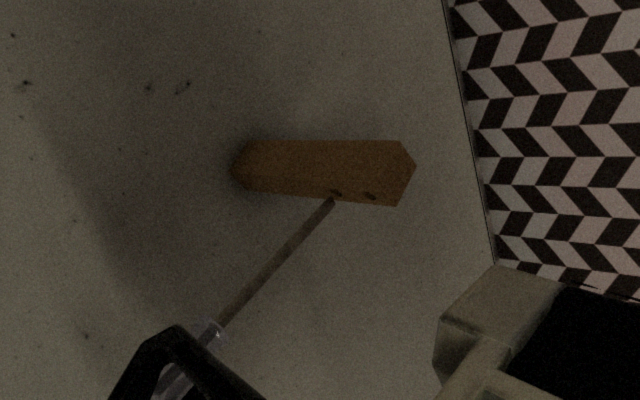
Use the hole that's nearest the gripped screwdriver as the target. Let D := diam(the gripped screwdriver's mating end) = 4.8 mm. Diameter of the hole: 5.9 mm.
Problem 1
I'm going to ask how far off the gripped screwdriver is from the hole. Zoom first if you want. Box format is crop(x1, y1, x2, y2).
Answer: crop(280, 150, 390, 260)
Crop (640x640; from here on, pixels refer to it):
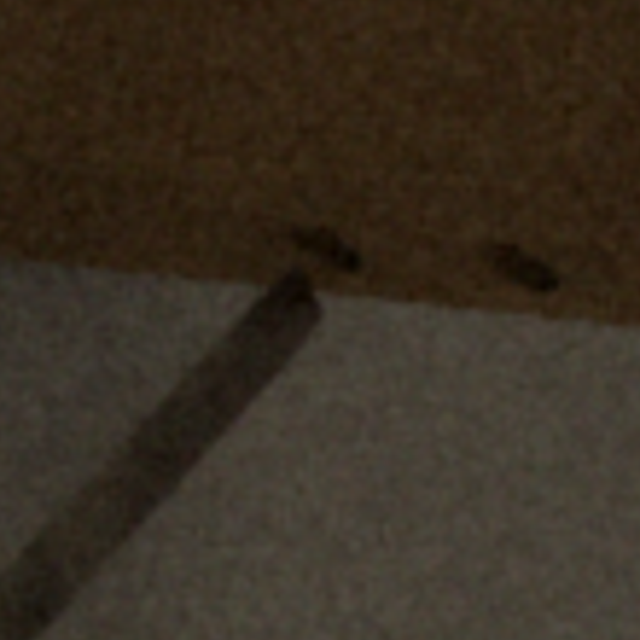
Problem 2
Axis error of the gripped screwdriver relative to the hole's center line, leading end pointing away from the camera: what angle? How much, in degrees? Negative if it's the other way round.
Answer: 11
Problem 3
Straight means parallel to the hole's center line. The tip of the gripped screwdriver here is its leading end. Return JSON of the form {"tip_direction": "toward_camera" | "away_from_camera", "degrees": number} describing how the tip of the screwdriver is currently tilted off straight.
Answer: {"tip_direction": "away_from_camera", "degrees": 11}
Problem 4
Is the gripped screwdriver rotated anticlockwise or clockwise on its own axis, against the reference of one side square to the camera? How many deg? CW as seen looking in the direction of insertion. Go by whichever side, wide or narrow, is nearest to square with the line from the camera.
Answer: Unclear from this view: somewhere between 67° clockwise and 27° clockwise. I'd look again from closer, or from another side.
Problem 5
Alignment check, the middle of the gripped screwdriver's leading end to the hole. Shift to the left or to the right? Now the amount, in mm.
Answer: 0.4 mm left
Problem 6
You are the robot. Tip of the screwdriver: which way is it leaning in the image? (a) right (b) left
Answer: a
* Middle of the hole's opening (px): (326, 249)
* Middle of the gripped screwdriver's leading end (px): (309, 290)
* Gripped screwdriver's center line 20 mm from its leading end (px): (140, 473)
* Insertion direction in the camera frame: [0.45, -0.81, 0.36]
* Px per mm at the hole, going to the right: 14.0
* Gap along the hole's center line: 3.3 mm
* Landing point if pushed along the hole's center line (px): (330, 252)
